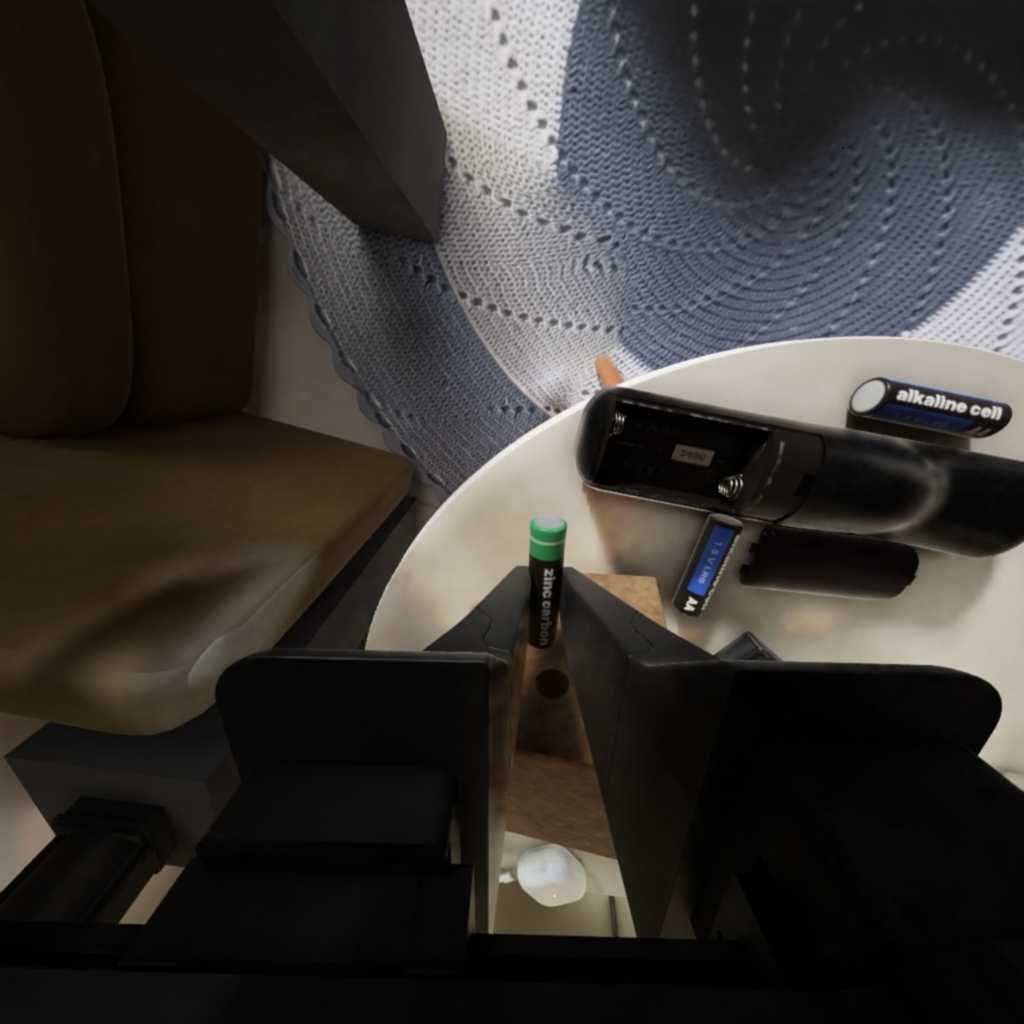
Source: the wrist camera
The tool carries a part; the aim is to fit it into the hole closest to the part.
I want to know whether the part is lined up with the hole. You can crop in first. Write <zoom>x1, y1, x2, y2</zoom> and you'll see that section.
<zoom>430, 520, 650, 740</zoom>
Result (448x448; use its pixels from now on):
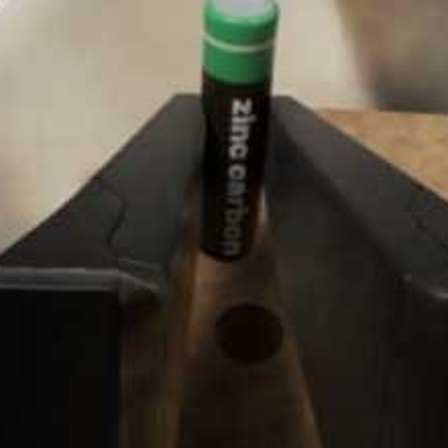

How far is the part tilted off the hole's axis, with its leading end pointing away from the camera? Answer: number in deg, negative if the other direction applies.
1

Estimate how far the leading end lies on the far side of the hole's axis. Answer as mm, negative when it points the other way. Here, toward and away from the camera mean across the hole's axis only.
8

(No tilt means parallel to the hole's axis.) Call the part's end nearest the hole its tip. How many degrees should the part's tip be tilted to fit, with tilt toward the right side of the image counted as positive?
6°

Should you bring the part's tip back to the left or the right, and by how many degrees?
The right, 6°
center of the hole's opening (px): [248, 332]
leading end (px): [225, 245]
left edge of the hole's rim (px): [213, 333]
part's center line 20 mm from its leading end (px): [232, 146]
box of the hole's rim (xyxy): [213, 303, 283, 363]
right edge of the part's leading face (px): [256, 246]
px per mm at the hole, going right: 6.3
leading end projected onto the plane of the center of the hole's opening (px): [229, 292]
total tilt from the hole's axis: 6°
